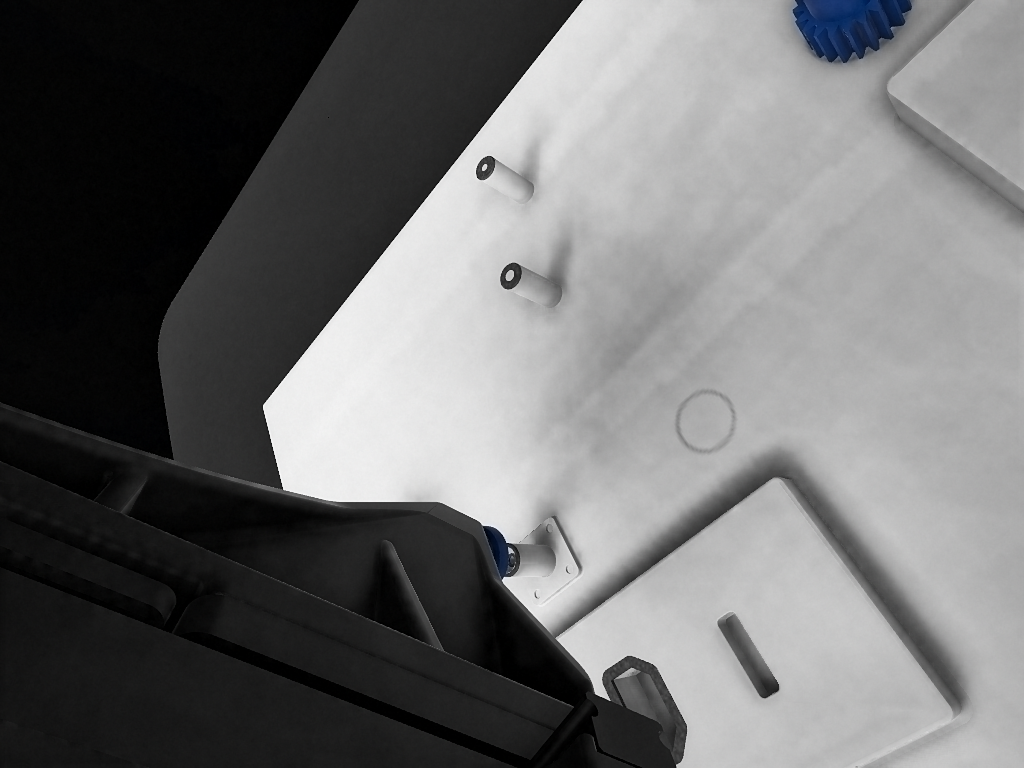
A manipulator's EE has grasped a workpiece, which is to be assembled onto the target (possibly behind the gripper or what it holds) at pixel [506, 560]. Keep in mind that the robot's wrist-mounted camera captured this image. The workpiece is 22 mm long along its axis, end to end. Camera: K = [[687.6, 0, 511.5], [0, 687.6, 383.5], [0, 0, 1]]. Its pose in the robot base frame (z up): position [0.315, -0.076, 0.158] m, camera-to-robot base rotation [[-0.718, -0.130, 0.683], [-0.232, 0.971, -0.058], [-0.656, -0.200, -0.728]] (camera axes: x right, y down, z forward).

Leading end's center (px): [487, 557]
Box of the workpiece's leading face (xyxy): [465, 526, 510, 589]
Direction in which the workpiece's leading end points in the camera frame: [0.66, 0.21, 0.72]
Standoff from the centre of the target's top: 12 mm
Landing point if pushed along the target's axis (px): [519, 558]
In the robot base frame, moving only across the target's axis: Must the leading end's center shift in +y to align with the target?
Yes
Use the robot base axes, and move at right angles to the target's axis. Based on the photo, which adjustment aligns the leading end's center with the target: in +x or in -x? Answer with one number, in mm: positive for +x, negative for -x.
4
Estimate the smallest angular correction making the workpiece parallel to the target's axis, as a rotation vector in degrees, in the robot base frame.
[-1, 0, 0]
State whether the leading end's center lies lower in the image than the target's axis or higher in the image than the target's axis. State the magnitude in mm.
0 mm
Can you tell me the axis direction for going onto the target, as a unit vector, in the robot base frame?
[0.00, 0.00, -1.00]
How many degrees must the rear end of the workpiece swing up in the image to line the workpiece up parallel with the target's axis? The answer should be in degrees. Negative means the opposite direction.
-1
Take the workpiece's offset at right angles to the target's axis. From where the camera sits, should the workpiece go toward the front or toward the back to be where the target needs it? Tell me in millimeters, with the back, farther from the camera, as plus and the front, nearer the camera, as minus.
+5 mm
